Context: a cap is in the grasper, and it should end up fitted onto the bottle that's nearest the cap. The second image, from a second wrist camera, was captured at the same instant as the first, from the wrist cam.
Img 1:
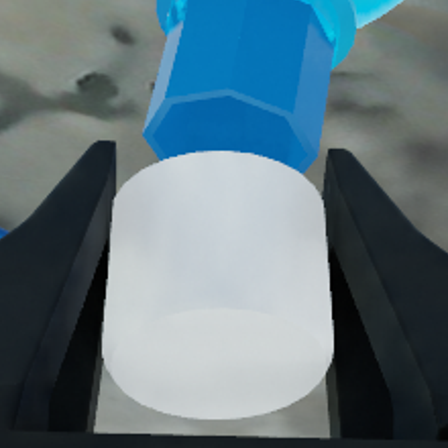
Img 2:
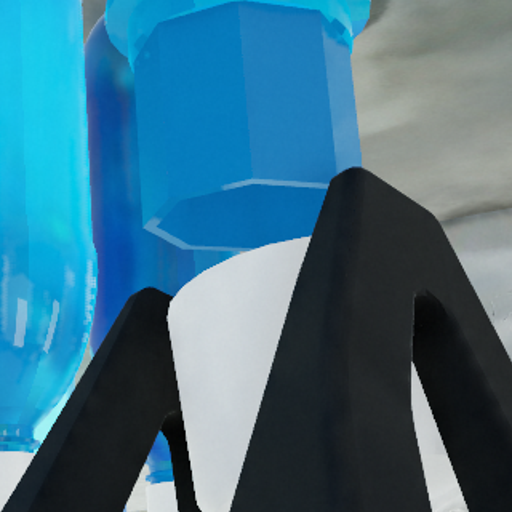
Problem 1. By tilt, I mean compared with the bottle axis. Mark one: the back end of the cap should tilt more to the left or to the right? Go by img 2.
left

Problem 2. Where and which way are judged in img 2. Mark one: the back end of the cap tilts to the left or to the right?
right

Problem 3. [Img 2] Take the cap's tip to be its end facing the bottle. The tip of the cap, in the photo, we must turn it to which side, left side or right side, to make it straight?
right

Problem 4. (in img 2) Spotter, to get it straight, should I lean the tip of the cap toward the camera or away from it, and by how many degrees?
Toward the camera, 8°

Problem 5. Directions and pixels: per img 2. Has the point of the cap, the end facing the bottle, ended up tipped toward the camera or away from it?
Away from it

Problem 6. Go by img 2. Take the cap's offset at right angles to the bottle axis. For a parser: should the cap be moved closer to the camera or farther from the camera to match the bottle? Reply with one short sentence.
It should be moved closer to the camera.

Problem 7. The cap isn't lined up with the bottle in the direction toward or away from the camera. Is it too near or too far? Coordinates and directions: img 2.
Too far

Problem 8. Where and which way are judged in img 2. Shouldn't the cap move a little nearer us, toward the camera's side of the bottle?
Yes

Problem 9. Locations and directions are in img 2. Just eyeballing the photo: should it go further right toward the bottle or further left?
It should go further left.

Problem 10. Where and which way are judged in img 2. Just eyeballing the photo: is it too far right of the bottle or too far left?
It's too far right.

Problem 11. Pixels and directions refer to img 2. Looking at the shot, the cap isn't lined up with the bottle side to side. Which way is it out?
Right
